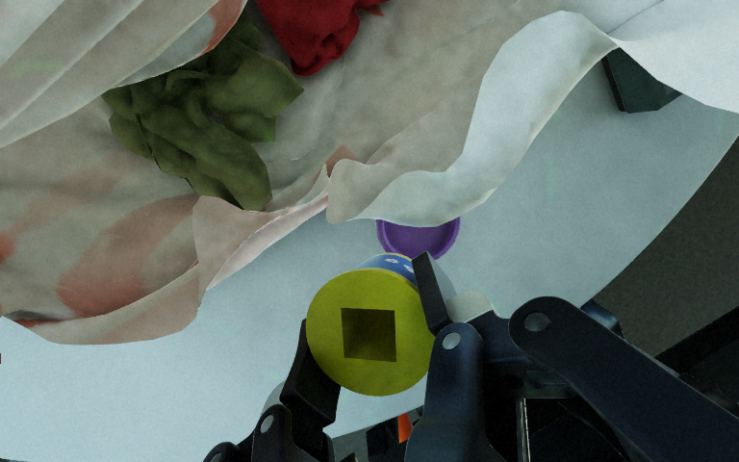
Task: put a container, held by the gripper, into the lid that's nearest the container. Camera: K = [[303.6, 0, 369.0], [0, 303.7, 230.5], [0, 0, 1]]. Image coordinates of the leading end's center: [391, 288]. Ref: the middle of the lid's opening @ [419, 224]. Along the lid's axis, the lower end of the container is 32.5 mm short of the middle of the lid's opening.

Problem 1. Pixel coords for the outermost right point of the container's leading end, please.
[430, 291]
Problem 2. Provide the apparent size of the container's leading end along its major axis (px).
76 px
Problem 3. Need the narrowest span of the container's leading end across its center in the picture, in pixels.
71 px
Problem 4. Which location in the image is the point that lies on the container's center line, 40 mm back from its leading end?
[375, 329]
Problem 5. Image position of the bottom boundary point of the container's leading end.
[390, 324]
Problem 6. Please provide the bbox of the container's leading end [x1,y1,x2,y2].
[354, 251, 429, 324]
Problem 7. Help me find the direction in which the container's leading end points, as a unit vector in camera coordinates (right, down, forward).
[0.21, -0.19, 0.96]
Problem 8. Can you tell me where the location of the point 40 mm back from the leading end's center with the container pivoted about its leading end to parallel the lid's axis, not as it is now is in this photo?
[408, 334]
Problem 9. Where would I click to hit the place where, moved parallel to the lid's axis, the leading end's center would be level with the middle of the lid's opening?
[382, 265]
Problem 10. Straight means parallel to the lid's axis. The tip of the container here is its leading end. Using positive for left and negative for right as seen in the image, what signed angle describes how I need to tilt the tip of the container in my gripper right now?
17°
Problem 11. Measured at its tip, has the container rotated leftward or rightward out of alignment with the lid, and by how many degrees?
Rightward, 17°
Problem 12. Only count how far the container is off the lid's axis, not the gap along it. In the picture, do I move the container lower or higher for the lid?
Move it higher in the picture.
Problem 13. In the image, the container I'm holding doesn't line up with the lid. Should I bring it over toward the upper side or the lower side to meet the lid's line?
upper
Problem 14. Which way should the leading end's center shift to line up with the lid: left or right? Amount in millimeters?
right, 21.5 mm
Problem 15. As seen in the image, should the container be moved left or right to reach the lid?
Right
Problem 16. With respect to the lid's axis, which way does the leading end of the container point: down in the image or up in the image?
down
